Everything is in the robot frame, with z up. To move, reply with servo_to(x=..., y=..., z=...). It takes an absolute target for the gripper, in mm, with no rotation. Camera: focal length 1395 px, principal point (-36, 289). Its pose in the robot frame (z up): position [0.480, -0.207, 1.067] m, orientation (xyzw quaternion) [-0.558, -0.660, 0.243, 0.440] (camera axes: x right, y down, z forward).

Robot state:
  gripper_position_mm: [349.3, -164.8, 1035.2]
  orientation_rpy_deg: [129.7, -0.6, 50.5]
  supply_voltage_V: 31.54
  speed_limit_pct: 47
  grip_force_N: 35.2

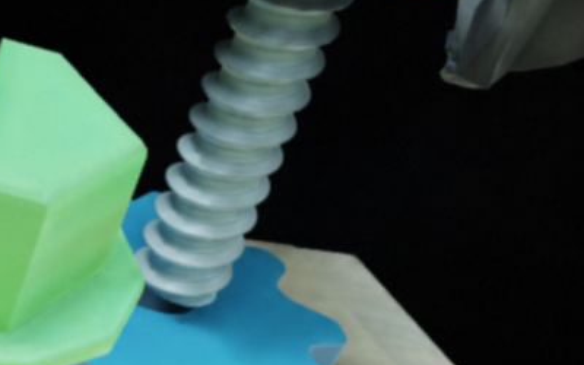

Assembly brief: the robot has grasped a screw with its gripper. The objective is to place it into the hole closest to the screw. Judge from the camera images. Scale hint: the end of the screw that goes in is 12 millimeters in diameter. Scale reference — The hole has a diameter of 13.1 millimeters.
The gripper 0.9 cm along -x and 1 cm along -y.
servo_to(x=340.3, y=-174.8, z=1035.2)
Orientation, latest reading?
[129.7, -0.6, 50.5]
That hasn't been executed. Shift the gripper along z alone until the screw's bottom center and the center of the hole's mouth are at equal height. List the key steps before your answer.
Now at [349.3, -164.8, 1035.2]
Move by [0.0, 0.0, -1.6]
x: 349.3 + 0.0 = 349.3
y: -164.8 + 0.0 = -164.8
z: 1035.2 - 1.6 = 1033.6
Answer: servo_to(x=349.3, y=-164.8, z=1033.6)
